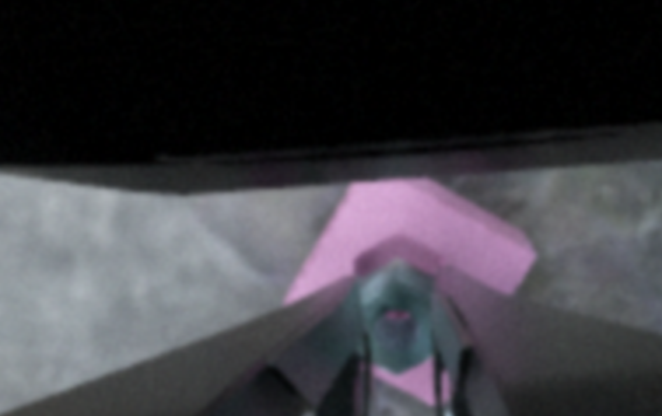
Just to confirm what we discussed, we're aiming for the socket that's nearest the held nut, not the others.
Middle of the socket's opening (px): [398, 283]
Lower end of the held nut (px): [398, 300]
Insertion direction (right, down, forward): [-0.04, -0.12, 0.99]
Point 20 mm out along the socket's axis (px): [397, 330]
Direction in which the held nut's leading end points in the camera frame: [-0.03, -0.16, 0.99]
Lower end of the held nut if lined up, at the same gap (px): [397, 315]
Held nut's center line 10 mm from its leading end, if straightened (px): [397, 326]
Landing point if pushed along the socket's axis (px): [399, 269]
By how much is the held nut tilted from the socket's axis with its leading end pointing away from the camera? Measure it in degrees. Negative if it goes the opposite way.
-3
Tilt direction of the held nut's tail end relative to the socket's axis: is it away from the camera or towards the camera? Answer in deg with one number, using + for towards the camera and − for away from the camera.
-3
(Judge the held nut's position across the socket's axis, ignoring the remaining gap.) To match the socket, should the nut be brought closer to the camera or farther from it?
Farther
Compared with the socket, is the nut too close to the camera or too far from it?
Too close
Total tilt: 3 degrees
